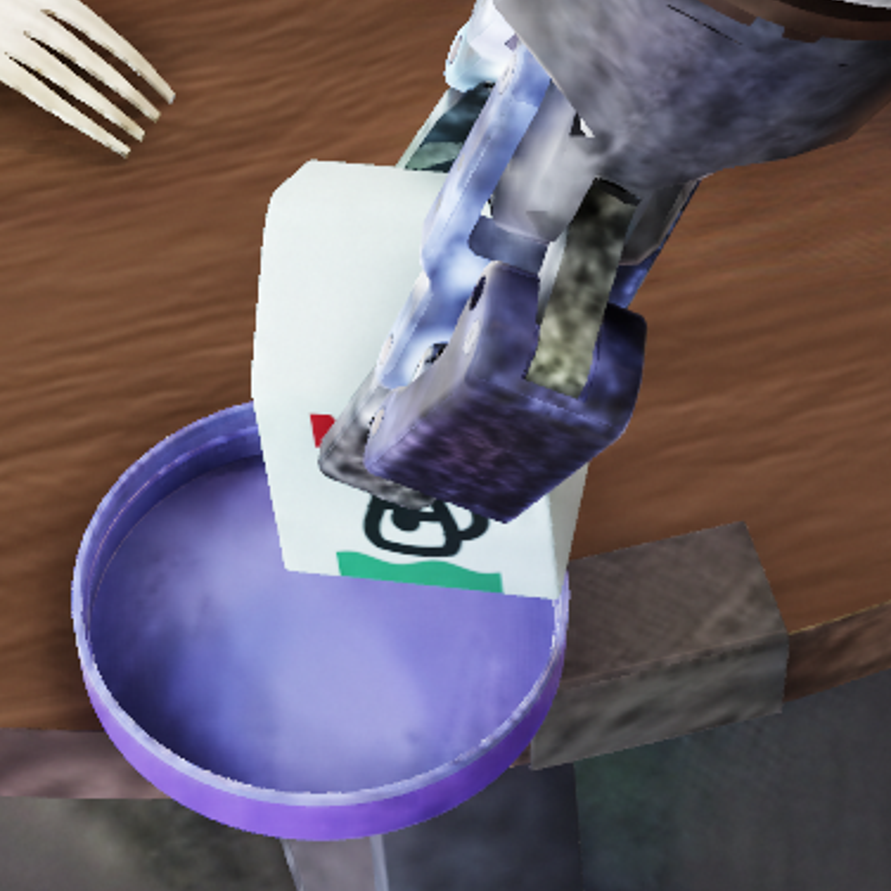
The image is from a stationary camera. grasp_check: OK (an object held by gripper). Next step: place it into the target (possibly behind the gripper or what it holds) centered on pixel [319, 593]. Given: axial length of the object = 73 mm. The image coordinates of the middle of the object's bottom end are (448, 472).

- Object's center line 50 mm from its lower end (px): (422, 303)
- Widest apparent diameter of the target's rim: 481 px
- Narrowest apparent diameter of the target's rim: 389 px
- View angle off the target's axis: 35.0 degrees
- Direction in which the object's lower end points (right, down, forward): [0.13, 0.53, 0.84]
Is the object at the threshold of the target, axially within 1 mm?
No
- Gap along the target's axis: 39 mm
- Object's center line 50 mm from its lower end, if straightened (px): (450, 301)
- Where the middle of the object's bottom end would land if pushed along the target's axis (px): (445, 596)
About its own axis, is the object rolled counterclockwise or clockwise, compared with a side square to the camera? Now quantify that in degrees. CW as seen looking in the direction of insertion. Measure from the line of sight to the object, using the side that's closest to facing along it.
Clockwise, 17.9 degrees
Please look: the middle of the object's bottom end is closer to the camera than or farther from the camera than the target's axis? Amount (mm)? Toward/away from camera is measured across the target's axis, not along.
Closer, 1 mm
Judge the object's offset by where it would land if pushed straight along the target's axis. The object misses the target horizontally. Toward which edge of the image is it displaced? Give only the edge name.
right
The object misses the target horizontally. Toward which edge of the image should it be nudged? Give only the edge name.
left
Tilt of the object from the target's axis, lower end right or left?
Right
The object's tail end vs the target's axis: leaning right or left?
Left
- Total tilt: 5.7 degrees
